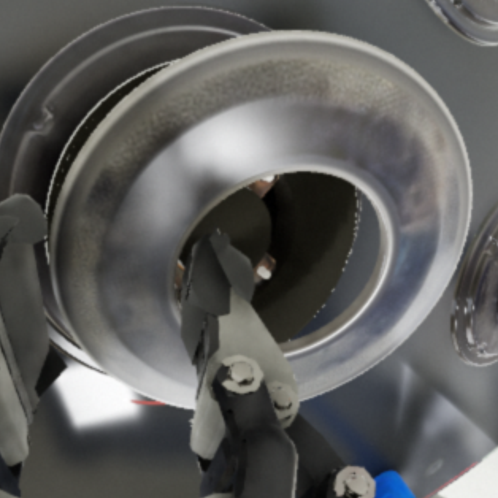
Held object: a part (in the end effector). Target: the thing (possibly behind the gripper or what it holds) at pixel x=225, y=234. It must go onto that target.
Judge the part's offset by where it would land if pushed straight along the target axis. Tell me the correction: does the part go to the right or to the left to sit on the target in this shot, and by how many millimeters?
To the left, 2.4 millimeters
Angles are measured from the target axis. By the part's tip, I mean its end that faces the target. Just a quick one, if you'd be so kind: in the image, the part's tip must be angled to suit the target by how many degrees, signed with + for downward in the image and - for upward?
+16°
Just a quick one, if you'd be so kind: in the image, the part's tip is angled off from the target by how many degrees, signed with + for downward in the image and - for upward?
-16°
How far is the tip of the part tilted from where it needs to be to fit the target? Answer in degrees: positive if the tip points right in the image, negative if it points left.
+7°
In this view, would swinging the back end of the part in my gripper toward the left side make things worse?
Yes
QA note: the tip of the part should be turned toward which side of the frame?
Left
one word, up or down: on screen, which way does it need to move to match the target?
down
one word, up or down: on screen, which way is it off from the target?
up
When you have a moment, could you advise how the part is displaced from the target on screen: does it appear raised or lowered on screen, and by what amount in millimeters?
Raised, 1.9 mm
